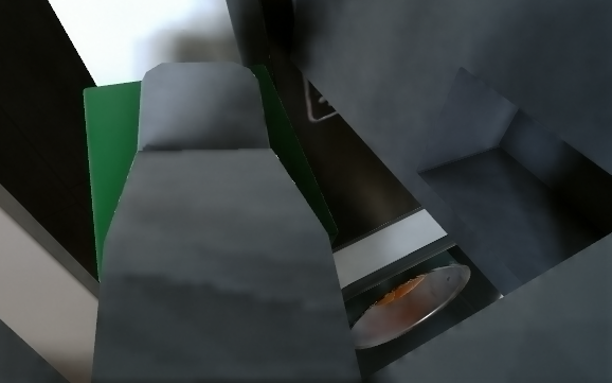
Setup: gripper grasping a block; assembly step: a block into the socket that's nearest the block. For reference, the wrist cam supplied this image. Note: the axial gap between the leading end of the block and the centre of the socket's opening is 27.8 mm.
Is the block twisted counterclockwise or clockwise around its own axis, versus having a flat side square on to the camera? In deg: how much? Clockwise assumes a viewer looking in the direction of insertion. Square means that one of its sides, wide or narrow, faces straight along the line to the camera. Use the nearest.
31° counterclockwise

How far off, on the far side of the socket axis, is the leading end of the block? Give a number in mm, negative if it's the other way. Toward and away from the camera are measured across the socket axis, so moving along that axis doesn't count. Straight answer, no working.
22.3

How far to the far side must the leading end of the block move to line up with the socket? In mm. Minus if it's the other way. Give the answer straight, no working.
-22.3

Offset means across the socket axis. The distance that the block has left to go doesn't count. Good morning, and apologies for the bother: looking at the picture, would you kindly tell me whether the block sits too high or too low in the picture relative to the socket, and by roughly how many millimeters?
Too high, by 16.7 mm

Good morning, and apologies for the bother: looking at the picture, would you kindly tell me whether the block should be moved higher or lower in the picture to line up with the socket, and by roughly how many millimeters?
Lower, by 16.7 mm

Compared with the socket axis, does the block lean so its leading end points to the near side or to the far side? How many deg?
2° to the near side

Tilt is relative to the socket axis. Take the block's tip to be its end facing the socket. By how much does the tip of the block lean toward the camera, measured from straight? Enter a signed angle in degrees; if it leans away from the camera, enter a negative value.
2°

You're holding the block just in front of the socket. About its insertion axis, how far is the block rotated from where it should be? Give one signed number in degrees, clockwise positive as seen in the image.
+9°

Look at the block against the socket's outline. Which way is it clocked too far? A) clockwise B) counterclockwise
A
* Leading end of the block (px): (284, 175)
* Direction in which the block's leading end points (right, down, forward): [0.97, -0.15, 0.17]
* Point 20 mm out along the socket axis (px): (417, 237)
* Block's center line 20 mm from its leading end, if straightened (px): (190, 204)
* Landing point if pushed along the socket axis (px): (400, 140)
